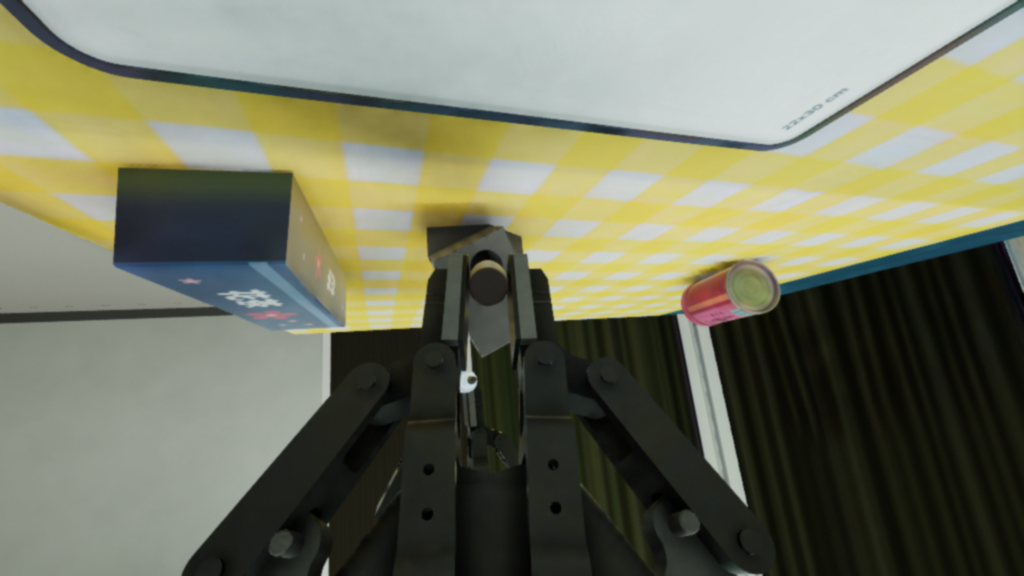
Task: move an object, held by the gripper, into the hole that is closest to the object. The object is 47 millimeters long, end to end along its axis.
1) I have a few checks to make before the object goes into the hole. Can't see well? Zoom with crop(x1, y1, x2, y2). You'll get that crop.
crop(420, 240, 550, 370)
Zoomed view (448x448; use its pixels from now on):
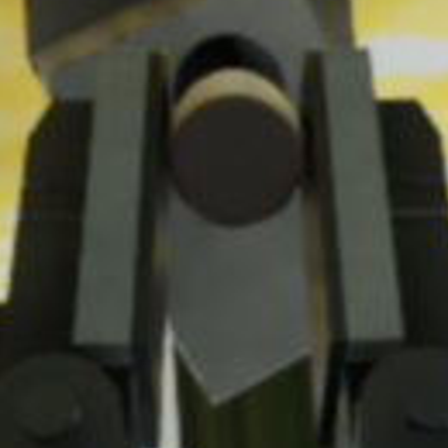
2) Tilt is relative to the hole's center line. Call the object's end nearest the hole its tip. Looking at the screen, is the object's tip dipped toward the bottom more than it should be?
Yes
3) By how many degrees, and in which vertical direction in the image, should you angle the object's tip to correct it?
4° up
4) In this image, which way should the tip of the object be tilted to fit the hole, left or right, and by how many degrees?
Left, 12 degrees
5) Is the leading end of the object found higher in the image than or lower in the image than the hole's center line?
Lower
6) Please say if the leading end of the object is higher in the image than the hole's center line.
No
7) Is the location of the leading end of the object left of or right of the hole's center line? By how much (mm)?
Left, 3.1 mm
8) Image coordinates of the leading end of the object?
(233, 127)
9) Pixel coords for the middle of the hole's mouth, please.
(229, 91)
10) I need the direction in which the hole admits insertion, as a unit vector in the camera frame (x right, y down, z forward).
[-0.27, -0.15, 0.95]
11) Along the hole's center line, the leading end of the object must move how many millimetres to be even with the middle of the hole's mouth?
Unclear from nearly end-on: about 7 to 28 mm. A look from the side would settle it.
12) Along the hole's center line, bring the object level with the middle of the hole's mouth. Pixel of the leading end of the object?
(208, 113)
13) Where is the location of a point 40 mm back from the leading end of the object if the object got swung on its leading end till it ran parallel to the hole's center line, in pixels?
(315, 174)
